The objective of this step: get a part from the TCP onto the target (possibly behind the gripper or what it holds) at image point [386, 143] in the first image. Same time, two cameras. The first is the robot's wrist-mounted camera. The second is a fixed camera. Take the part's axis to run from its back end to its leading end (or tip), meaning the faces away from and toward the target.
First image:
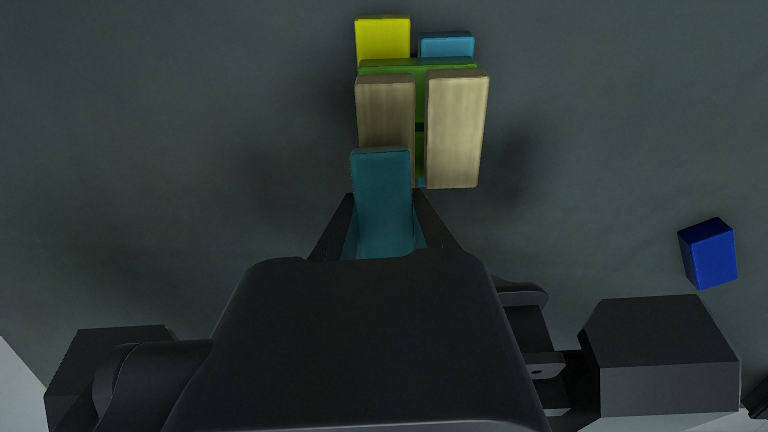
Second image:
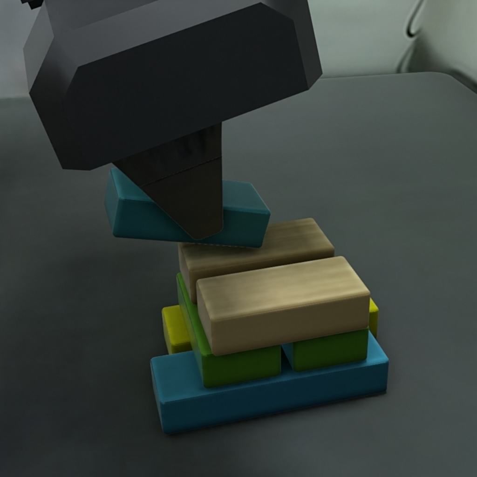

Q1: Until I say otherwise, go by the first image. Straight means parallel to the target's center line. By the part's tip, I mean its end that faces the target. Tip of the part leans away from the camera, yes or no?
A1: Yes

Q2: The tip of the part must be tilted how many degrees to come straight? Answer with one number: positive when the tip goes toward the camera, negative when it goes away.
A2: +16°

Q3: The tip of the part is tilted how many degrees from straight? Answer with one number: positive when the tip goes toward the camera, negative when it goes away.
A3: -16°

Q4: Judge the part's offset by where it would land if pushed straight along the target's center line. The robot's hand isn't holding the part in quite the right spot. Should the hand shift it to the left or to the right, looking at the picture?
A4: It should shift it to the right.

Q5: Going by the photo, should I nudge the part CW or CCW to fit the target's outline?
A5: Nudge it 2° CW.

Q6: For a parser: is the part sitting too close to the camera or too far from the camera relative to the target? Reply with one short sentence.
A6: It is too far from the camera.

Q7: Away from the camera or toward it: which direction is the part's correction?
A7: Toward the camera.

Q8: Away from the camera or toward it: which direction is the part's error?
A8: Away from the camera.
